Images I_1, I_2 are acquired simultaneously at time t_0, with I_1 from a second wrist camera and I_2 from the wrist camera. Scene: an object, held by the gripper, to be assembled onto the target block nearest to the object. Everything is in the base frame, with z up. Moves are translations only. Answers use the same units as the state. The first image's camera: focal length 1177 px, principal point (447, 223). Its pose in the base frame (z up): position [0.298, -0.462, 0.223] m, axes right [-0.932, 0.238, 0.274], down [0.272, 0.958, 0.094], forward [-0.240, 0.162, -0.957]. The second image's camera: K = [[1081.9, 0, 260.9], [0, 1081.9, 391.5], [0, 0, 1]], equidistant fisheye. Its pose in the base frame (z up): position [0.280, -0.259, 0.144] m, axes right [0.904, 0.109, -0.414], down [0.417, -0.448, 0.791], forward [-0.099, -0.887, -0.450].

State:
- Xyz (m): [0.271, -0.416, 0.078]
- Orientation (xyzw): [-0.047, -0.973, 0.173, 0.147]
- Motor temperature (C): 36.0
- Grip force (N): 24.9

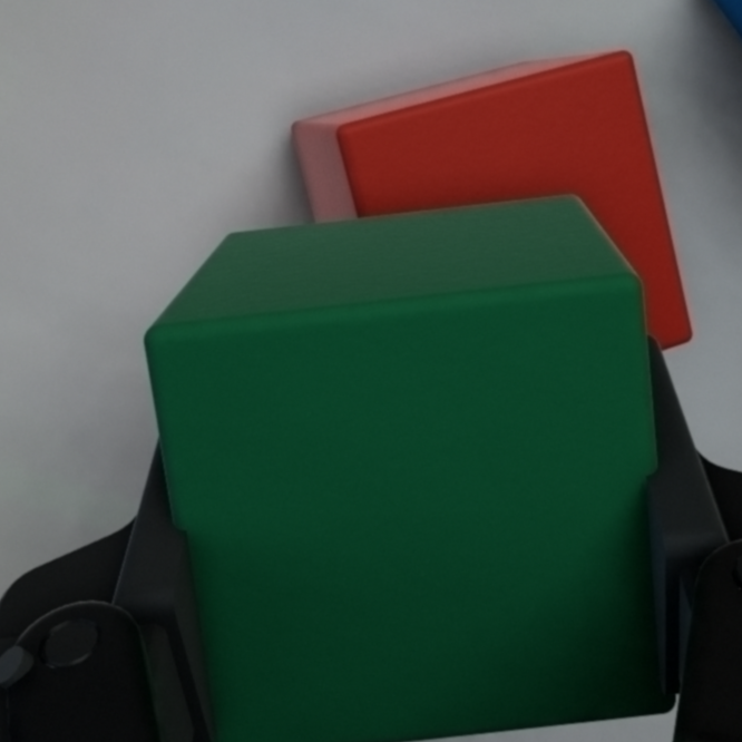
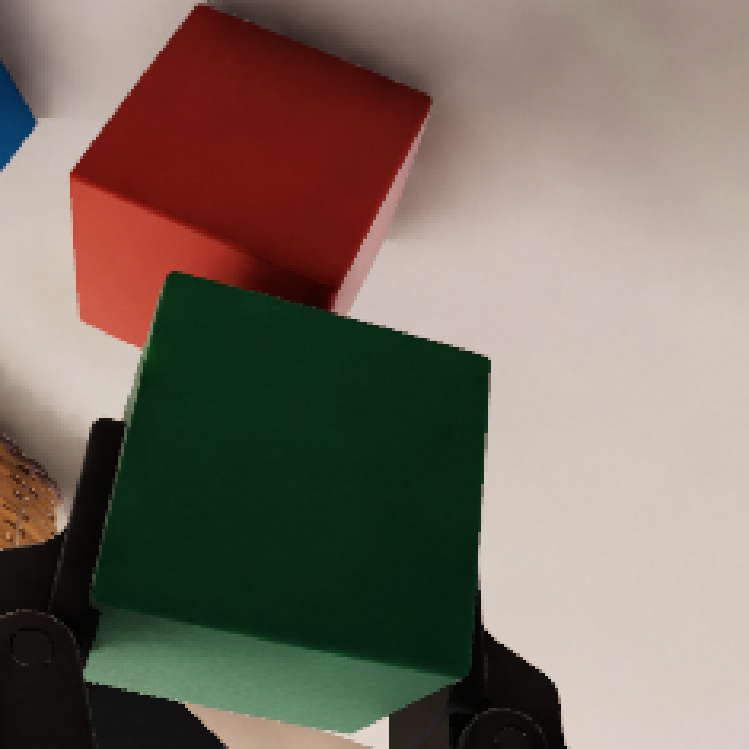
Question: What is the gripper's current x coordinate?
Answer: 0.271 m
